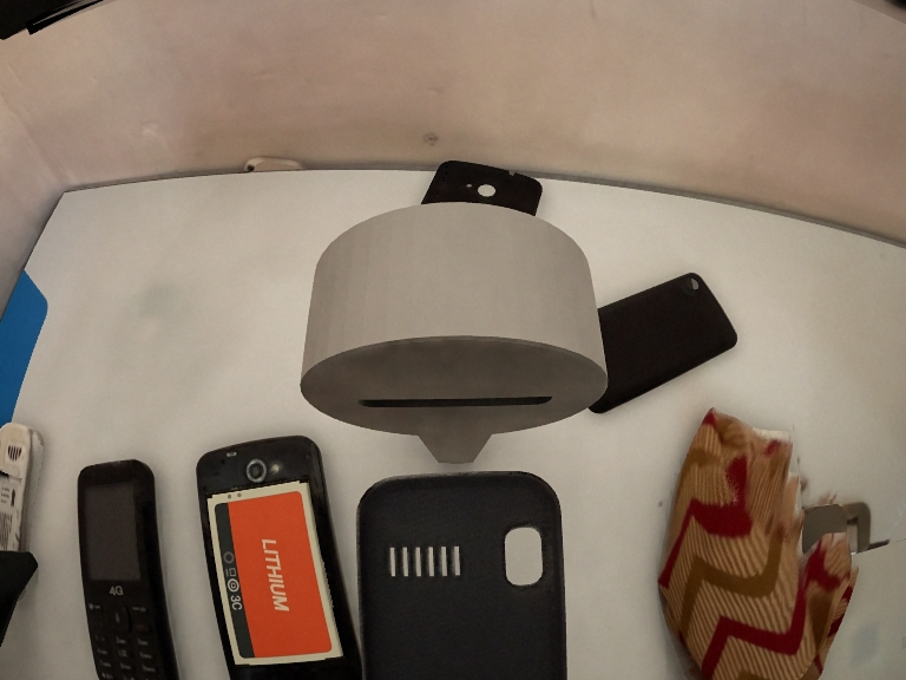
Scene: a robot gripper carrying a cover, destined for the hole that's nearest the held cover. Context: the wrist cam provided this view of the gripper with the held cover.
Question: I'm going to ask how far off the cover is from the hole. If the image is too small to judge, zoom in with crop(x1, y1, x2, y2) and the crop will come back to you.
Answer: crop(140, 220, 600, 680)
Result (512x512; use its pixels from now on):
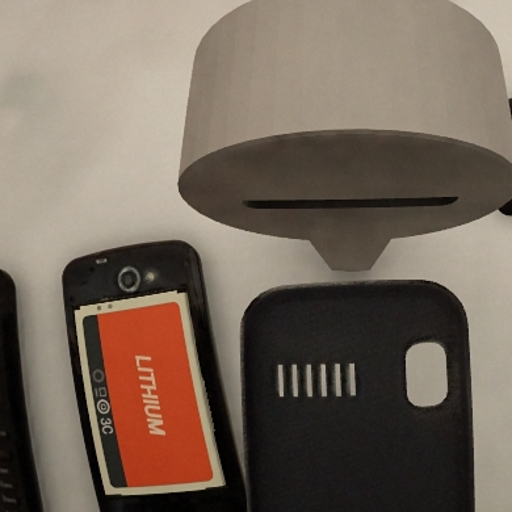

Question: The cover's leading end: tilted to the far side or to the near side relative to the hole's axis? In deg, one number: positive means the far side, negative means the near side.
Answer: -5

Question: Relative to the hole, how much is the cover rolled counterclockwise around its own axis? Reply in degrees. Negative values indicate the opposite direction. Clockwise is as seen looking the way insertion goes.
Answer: +1

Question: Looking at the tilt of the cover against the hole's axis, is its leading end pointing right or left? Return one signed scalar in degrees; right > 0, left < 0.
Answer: -1

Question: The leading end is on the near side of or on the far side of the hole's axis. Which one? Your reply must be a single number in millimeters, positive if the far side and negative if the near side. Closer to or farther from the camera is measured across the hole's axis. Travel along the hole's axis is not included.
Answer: -2

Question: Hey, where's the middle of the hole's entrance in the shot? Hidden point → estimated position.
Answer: (349, 203)

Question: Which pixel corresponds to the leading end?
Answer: (352, 281)

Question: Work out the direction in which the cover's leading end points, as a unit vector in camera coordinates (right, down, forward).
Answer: [-0.04, -0.94, 0.34]

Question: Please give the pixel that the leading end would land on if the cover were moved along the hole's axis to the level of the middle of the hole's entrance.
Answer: (350, 201)

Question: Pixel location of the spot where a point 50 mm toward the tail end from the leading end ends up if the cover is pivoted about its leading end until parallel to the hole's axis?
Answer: (355, 490)
